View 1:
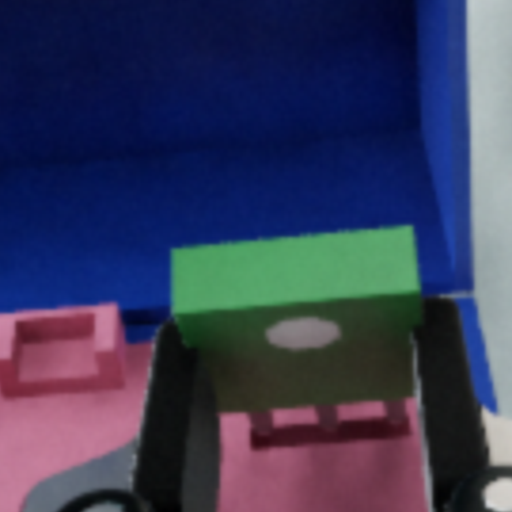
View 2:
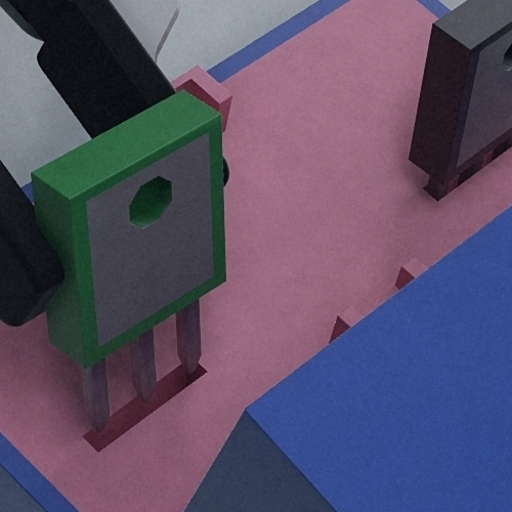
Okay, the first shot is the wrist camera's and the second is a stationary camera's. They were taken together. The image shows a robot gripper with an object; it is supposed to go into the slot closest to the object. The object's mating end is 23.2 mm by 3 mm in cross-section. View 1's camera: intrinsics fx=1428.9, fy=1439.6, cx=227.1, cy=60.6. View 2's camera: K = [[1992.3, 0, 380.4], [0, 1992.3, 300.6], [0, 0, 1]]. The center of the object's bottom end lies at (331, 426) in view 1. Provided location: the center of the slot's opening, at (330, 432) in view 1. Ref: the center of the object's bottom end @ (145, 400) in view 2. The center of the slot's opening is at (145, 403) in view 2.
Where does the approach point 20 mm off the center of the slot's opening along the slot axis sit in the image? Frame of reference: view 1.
(322, 348)
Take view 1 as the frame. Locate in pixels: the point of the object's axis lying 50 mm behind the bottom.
(296, 283)
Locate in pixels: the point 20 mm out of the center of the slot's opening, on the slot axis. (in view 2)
(157, 337)
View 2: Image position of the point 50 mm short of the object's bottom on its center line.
(129, 163)
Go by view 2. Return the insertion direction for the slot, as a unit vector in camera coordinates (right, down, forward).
[-0.19, 0.57, 0.80]
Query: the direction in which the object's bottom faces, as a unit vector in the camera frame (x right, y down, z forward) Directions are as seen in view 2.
[-0.03, 0.74, 0.67]
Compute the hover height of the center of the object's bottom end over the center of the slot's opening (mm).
1.4 mm
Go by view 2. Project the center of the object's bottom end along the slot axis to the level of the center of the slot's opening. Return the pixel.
(144, 404)
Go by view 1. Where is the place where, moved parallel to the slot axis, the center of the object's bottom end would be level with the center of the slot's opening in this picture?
(332, 431)
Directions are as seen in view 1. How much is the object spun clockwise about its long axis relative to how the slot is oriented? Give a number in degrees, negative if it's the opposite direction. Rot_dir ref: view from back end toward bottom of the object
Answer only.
+2
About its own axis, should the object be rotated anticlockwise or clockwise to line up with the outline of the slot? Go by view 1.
Anticlockwise
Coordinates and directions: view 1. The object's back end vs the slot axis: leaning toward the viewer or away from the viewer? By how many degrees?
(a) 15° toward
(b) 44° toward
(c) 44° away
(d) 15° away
a
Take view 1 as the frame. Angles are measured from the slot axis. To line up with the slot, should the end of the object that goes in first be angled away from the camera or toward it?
toward
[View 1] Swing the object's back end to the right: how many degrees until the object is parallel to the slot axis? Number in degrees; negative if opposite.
+3
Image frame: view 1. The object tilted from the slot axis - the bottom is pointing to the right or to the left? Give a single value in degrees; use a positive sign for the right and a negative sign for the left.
+3
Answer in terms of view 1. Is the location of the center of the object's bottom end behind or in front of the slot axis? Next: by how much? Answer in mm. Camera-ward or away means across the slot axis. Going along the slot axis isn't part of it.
Behind, 0.1 mm
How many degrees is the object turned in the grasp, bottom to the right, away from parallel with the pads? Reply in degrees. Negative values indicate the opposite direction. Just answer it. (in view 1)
+1
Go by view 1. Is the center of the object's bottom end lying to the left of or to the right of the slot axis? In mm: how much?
Right, 0.3 mm
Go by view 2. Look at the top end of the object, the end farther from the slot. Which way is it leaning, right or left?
Left
